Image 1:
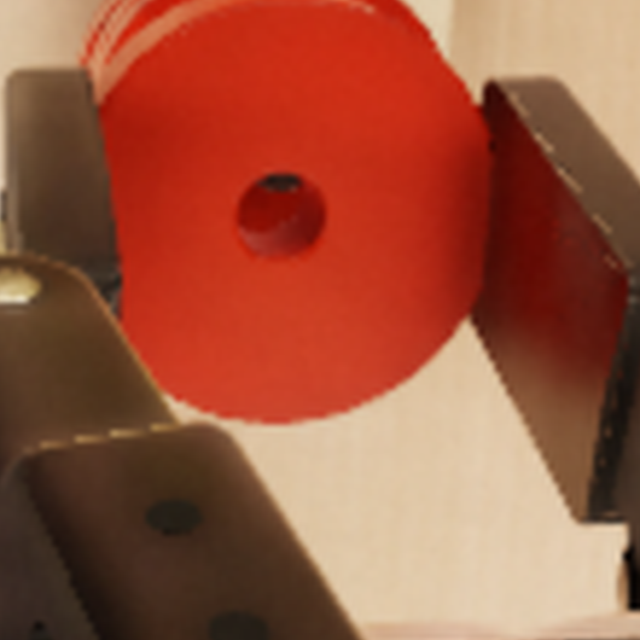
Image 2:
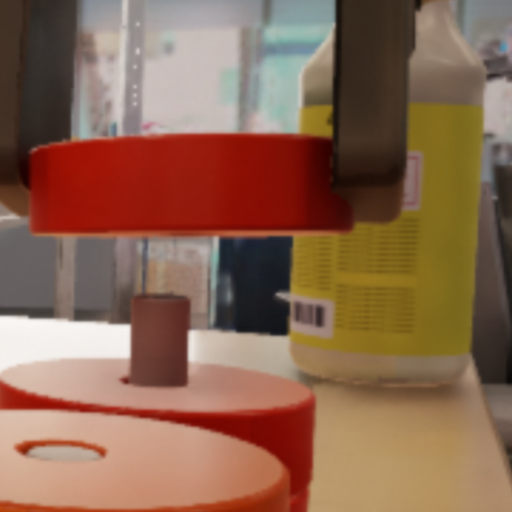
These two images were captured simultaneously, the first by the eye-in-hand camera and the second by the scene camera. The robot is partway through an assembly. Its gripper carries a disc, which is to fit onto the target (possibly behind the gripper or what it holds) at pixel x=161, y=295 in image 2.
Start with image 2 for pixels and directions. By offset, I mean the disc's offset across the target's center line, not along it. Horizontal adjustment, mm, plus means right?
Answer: -2.6 mm
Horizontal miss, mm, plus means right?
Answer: 2.6 mm
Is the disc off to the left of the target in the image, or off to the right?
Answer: It's off to the right.
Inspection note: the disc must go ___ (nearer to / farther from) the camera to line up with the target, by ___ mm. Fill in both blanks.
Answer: Nearer to, 1.7 mm
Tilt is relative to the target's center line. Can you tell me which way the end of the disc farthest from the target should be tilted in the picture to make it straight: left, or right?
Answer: Right
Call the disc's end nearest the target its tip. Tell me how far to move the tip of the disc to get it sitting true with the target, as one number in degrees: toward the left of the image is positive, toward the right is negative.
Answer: 2.0°
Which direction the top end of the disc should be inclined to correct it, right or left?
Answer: It should be inclined to the right.
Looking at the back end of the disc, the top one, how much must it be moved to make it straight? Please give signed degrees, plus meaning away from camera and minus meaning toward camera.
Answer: -3.6°
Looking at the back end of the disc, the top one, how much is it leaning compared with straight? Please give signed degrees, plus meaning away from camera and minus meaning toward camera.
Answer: +3.6°
